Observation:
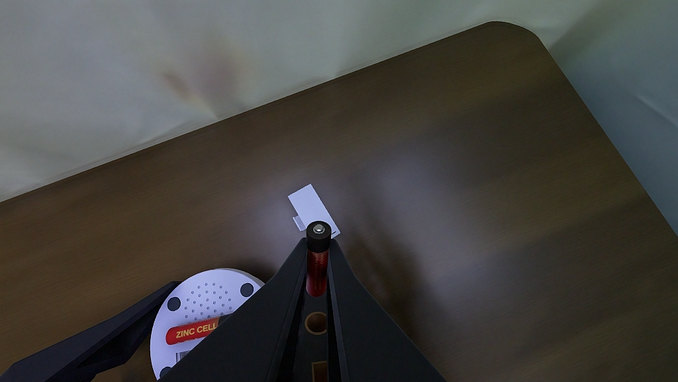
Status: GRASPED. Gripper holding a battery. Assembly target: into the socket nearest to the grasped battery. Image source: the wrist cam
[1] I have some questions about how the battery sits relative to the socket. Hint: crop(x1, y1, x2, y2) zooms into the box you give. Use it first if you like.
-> crop(220, 212, 390, 382)
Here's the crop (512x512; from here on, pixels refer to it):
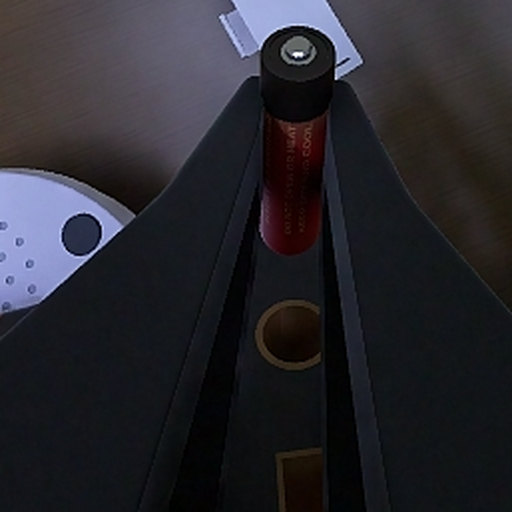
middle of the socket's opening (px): (294, 333)
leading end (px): (290, 228)
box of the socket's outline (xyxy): [262, 305, 326, 363]
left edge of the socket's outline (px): (262, 331)
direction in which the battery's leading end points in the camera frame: [-0.08, 0.79, 0.61]
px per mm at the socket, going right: 5.3
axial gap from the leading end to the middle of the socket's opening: 28.3 mm
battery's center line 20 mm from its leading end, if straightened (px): (296, 131)
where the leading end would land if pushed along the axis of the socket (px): (282, 347)
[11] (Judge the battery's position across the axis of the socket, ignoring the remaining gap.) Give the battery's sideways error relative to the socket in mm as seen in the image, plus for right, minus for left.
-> -2.1 mm
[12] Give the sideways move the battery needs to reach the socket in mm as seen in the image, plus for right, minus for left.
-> +2.1 mm
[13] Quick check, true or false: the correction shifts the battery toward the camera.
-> False
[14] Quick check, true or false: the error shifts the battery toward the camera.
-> True
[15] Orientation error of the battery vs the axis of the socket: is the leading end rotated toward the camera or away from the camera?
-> away
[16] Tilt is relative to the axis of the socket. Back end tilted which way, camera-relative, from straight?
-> Toward the camera.
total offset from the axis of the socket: 3.6 mm
